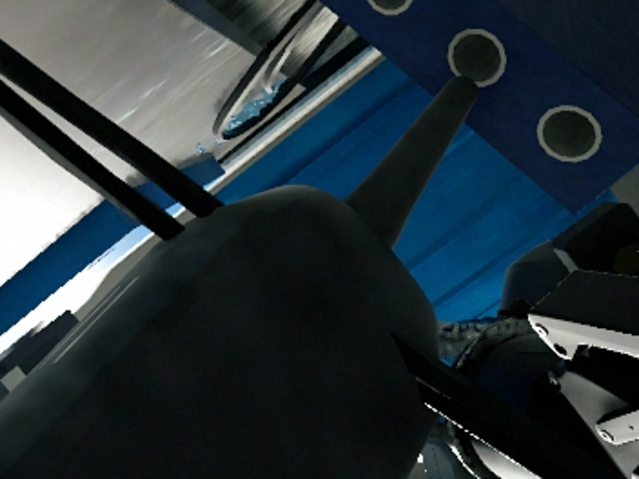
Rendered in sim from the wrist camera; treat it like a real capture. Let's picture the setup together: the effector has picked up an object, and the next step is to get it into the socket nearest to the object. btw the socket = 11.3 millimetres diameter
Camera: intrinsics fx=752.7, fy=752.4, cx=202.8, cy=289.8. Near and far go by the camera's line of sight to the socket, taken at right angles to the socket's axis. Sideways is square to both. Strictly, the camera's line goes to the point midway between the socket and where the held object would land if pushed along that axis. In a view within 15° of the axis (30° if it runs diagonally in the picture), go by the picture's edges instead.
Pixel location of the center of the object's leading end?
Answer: (461, 90)
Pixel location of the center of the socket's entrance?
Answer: (476, 58)
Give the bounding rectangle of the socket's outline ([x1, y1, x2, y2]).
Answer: [452, 33, 500, 82]
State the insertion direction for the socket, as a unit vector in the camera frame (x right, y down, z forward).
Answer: [0.64, -0.57, 0.51]
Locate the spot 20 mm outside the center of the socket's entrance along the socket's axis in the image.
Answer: (432, 97)
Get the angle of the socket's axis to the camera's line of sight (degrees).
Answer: 34°
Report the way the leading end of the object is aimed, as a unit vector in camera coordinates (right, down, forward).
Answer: [0.54, -0.64, 0.55]
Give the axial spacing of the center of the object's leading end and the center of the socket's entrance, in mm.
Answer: 3 mm
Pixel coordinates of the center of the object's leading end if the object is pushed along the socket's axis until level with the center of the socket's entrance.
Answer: (468, 84)
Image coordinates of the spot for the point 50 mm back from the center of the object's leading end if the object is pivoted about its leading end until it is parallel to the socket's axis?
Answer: (340, 202)
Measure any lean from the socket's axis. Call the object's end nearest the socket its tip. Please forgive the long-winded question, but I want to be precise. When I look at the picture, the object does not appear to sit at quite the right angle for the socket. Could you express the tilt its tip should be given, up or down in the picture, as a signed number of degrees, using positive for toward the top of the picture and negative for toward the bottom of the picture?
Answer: -7°
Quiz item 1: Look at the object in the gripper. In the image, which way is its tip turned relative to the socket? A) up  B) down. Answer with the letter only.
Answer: A
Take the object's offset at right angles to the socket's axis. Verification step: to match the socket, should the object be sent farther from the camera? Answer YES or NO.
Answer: NO
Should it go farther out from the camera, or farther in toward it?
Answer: Farther in toward the camera, 6 mm.
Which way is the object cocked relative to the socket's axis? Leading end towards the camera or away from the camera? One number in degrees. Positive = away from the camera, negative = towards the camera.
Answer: 3
